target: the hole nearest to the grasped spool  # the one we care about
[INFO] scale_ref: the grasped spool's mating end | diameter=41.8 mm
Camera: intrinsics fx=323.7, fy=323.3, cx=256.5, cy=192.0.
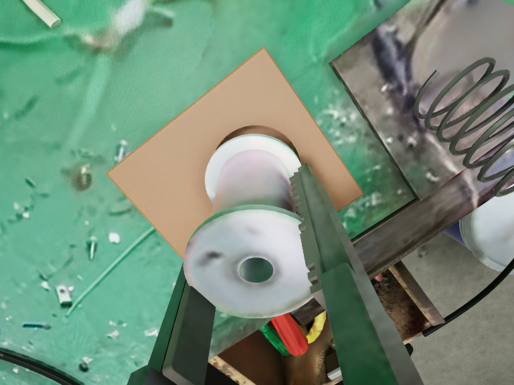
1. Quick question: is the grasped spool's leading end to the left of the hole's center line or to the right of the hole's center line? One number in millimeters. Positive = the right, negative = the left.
-0.6
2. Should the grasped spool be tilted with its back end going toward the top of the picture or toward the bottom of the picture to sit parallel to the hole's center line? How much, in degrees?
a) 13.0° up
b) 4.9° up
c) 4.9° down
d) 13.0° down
a
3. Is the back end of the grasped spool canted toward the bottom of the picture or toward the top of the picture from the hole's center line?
down
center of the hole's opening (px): (256, 170)
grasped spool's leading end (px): (254, 180)
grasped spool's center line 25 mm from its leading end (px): (254, 212)
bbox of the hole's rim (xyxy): [211, 125, 300, 212]
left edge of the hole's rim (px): (211, 170)
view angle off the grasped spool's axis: 27.4°
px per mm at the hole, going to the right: 2.1
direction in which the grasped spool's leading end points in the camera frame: [-0.01, -0.49, 0.87]
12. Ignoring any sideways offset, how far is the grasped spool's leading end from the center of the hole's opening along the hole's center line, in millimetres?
Can't tell exactly from nearly end-on: probably 13 to 29 mm. A side view would settle it.
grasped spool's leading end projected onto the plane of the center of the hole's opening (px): (254, 171)
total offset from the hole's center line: 0.7 mm
